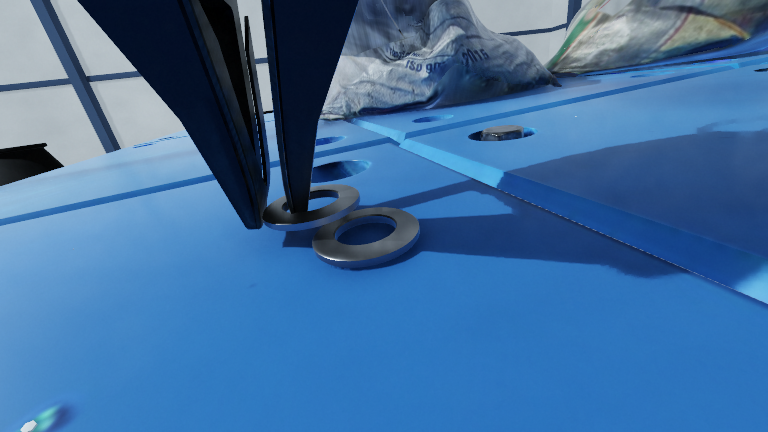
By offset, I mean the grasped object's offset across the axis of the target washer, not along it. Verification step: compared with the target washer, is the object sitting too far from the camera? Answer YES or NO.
YES
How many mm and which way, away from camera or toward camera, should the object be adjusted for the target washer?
15 mm toward the camera.
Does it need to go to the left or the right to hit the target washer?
right
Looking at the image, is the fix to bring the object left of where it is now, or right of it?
The fix is to bring it right.
